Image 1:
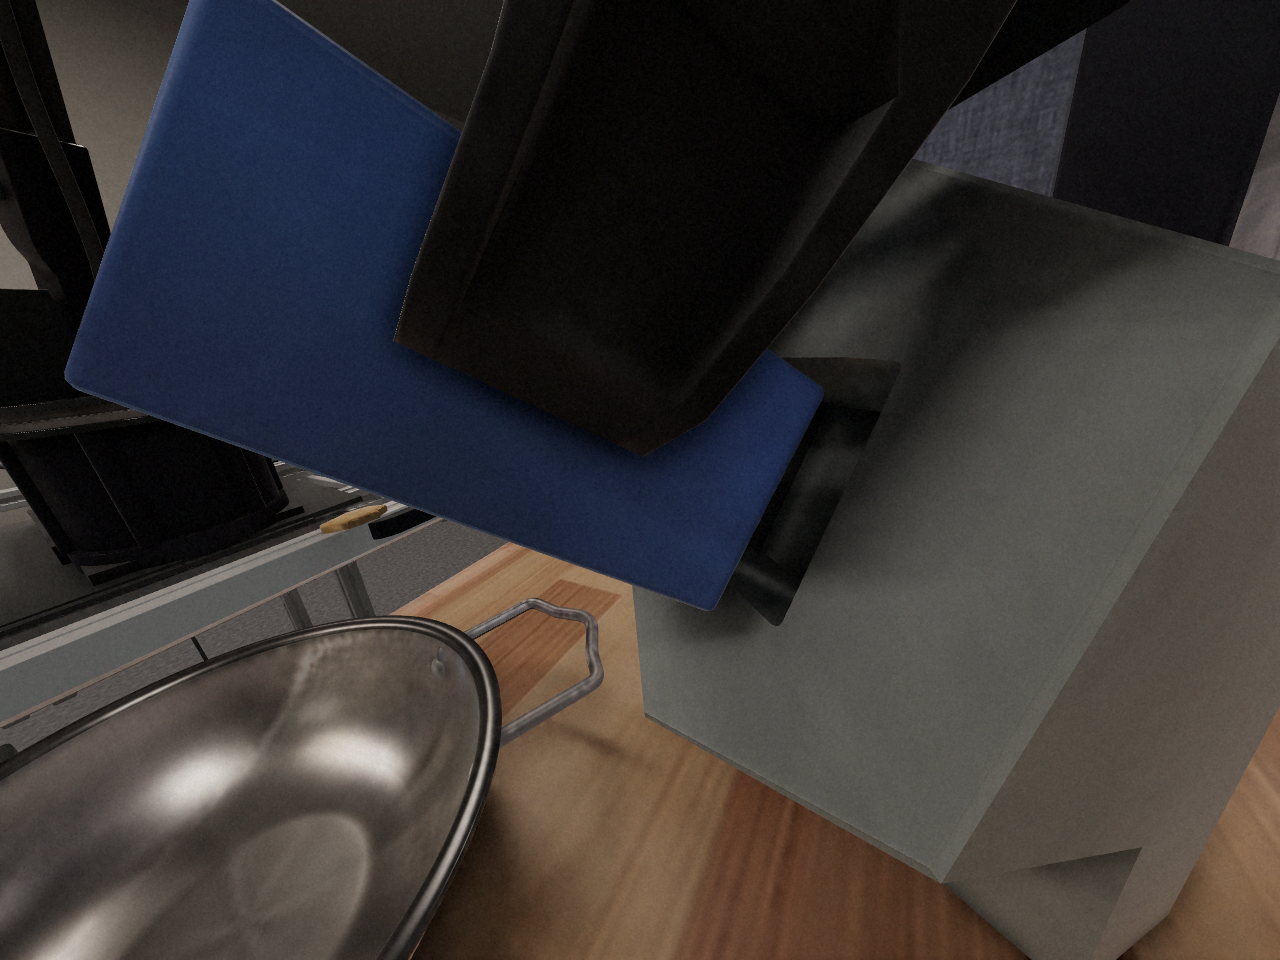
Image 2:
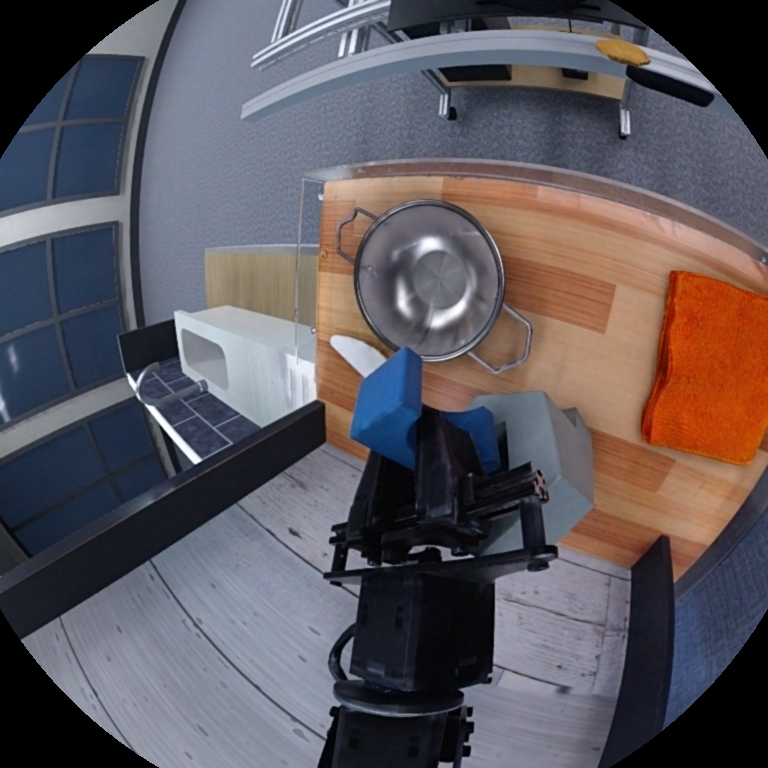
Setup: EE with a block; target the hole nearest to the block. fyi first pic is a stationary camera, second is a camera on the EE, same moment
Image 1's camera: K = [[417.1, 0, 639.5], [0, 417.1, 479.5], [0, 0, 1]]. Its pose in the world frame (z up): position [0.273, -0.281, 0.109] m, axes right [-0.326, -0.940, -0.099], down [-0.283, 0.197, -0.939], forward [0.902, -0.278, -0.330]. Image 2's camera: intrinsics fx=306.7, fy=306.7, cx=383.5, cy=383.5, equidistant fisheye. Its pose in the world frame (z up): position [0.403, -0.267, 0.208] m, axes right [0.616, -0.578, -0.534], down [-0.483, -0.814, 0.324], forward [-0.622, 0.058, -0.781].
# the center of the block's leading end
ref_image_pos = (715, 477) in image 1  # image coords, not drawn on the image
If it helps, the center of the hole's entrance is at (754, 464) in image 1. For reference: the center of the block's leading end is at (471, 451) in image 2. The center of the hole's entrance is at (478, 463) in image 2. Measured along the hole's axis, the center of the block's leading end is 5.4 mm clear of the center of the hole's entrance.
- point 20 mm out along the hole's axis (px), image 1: (641, 420)
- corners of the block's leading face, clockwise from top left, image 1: (715, 385), (837, 391), (716, 617), (641, 530)
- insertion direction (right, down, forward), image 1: [0.87, 0.28, 0.40]
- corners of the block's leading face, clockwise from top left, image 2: (446, 437), (493, 413), (502, 467), (448, 489)
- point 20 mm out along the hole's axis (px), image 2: (451, 444)
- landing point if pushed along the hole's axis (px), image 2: (478, 456)
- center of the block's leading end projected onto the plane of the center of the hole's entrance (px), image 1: (743, 487)

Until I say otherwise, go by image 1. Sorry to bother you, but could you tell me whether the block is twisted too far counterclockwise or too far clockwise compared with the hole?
Counterclockwise

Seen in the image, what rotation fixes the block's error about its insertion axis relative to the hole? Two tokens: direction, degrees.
clockwise 1.9

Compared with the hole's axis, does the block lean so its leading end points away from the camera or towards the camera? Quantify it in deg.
2.8 degrees towards

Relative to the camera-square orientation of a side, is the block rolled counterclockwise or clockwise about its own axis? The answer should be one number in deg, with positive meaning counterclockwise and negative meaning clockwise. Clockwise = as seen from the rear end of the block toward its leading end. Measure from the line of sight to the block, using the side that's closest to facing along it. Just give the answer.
0.4

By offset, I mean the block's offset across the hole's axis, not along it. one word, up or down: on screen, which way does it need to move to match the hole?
up

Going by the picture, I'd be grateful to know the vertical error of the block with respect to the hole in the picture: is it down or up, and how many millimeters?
Down, 3.9 mm

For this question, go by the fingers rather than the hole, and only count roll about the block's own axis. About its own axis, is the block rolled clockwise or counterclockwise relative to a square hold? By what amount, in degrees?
0.9 degrees counterclockwise

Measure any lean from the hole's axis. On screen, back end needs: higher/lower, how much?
Lower, 6.1°

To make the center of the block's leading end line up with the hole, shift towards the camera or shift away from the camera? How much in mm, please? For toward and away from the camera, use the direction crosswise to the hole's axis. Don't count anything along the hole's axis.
0.4 mm towards

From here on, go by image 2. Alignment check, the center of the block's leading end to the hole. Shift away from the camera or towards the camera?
towards

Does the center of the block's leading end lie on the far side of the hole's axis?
yes
